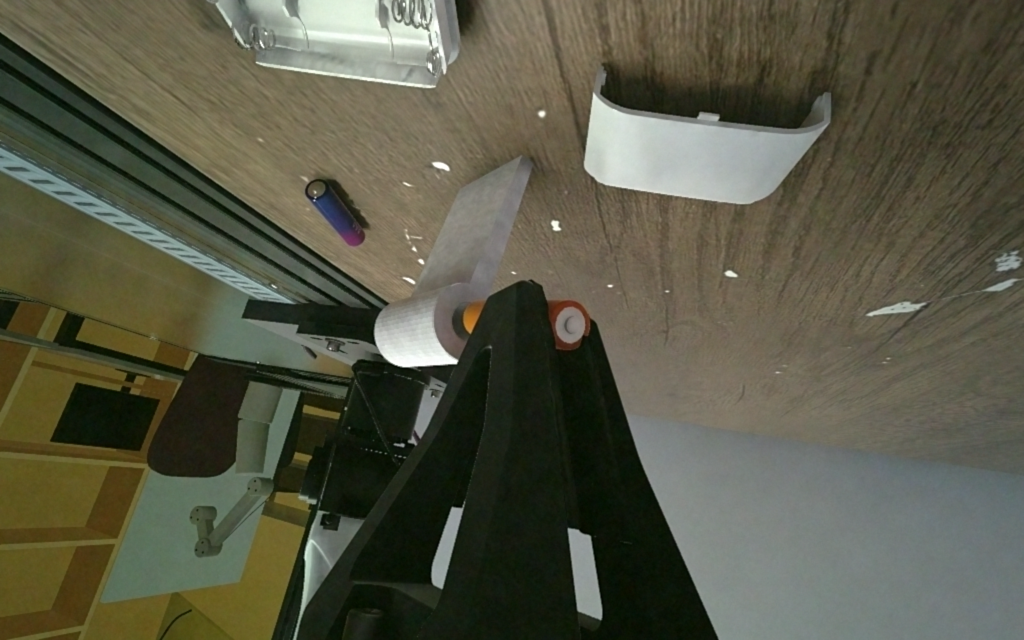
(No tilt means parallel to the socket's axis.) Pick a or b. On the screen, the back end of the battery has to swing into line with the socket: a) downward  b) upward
b

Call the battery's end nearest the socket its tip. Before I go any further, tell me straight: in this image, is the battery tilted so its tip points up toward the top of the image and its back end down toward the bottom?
Yes

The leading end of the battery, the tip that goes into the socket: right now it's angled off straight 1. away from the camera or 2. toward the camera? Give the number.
1

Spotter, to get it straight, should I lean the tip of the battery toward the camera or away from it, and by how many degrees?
Toward the camera, 11°

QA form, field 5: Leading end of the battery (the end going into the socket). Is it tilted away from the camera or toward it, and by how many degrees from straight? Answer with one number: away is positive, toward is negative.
11°
